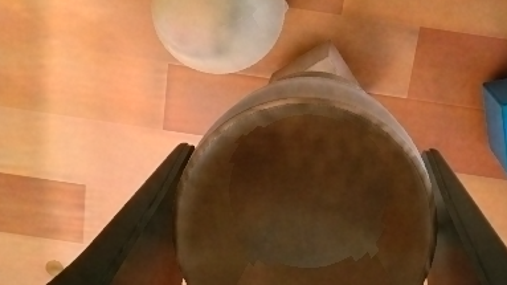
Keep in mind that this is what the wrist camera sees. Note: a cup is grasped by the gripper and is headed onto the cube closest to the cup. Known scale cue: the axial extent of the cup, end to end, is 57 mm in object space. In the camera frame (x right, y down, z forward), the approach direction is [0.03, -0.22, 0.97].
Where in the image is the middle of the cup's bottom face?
(312, 143)
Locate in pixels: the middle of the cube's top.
(316, 110)
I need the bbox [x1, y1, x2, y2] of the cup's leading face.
[239, 70, 385, 214]
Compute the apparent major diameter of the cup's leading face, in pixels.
146
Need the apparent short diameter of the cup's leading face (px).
142
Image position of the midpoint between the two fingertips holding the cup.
(305, 153)
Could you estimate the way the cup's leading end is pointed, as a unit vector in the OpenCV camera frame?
[0.00, -0.09, 1.00]
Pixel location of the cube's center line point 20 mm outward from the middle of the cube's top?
(313, 131)
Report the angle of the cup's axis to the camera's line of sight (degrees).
15
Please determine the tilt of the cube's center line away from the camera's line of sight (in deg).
20
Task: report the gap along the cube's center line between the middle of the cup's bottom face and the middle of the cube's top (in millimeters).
42
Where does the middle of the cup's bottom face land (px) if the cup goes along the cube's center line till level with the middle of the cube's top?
(318, 96)
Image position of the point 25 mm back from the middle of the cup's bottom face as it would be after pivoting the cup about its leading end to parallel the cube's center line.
(307, 185)
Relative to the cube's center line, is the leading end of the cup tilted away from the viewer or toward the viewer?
away
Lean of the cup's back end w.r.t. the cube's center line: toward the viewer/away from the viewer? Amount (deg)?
8 degrees toward
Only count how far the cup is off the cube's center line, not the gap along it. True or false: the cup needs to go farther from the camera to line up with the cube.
True
